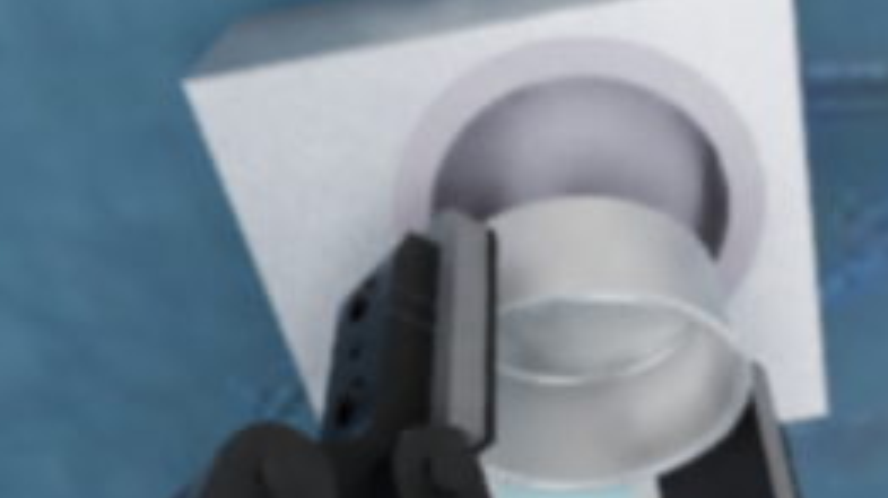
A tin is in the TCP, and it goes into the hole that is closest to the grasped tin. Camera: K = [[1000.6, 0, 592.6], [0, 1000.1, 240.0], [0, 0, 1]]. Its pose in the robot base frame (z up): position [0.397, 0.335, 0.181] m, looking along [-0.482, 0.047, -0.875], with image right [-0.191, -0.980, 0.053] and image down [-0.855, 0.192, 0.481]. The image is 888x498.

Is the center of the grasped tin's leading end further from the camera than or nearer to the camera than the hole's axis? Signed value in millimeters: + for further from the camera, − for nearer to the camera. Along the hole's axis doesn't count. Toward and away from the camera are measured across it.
10.5
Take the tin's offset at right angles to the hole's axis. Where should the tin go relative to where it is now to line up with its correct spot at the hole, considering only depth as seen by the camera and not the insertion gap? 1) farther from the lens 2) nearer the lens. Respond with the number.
2
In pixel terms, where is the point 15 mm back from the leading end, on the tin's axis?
(581, 369)
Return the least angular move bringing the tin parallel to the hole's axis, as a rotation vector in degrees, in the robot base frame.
[2, 18, 0]
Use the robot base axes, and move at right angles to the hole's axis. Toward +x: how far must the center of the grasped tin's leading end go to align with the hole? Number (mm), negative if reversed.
10.2
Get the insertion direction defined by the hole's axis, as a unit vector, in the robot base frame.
[0.00, 0.00, -1.00]
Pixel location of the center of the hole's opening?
(580, 217)
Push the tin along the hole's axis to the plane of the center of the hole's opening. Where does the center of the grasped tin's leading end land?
(572, 273)
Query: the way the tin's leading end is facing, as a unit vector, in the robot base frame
[0.30, -0.03, -0.95]
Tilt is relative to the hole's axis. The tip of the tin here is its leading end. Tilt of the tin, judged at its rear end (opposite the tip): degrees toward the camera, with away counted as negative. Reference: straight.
-18°
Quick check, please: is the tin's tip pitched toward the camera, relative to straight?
Yes
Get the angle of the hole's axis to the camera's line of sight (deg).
28
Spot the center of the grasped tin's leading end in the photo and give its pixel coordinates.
(574, 295)
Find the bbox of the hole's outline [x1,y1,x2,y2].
[429, 74, 729, 341]
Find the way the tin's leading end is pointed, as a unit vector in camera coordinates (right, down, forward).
[-0.08, -0.72, 0.69]
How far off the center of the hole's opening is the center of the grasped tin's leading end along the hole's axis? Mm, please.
7.2 mm
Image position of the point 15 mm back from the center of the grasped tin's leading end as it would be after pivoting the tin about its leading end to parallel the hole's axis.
(578, 347)
